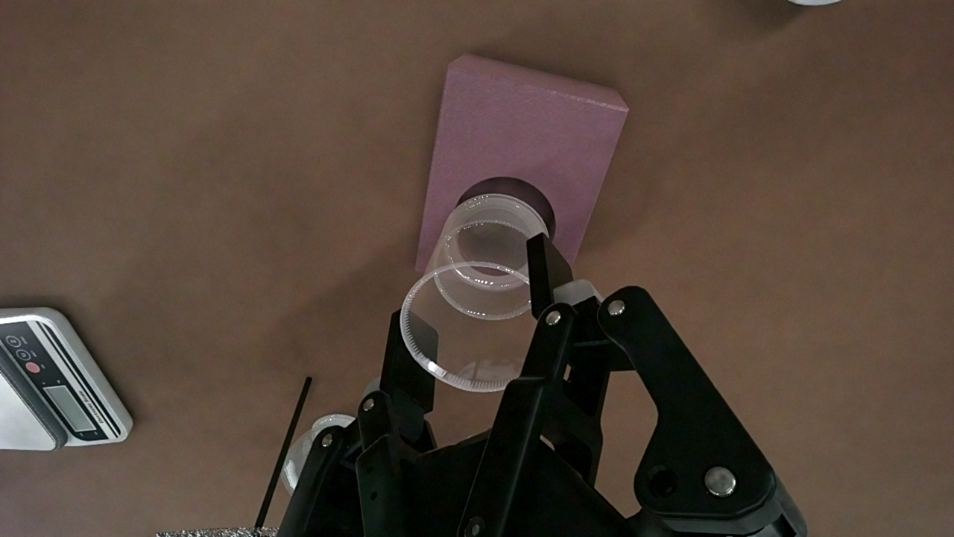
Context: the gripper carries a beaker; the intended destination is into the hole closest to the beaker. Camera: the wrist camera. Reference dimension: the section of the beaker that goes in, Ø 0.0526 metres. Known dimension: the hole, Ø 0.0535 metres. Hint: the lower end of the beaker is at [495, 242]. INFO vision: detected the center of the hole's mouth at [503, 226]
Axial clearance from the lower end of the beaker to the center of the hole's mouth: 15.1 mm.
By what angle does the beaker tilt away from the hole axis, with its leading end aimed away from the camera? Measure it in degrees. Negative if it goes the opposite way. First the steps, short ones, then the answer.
Leading end at [495, 242]
50 mm back along its center line: [484, 298]
If it were straight, that would be at [482, 297]
The difference has a component of 1.0 px away from the camera
At about 2.06 px/mm, that's 1.0 / 2.06 = 0.5 mm
Its back end leans asin(0.5 / 50) = 1° that way, so its leading end points toward the camera
Answer: -1
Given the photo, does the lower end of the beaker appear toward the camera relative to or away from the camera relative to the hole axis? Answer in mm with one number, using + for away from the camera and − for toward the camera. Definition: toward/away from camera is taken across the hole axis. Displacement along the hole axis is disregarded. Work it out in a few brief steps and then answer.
Leading end at [495, 242], hole at [503, 226]
Gap along the axis ≈ 15.1 mm
Pushed straight in, it lands at [498, 229]
Its miss has a component of 3.7 px away from the camera
Scale that way ≈ 1.75 px/mm
Offset = 3.7 / 1.75 = 2.1 mm
Answer: +2.1
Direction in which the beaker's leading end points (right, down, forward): [0.12, -0.51, 0.85]
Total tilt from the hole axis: 1 degree
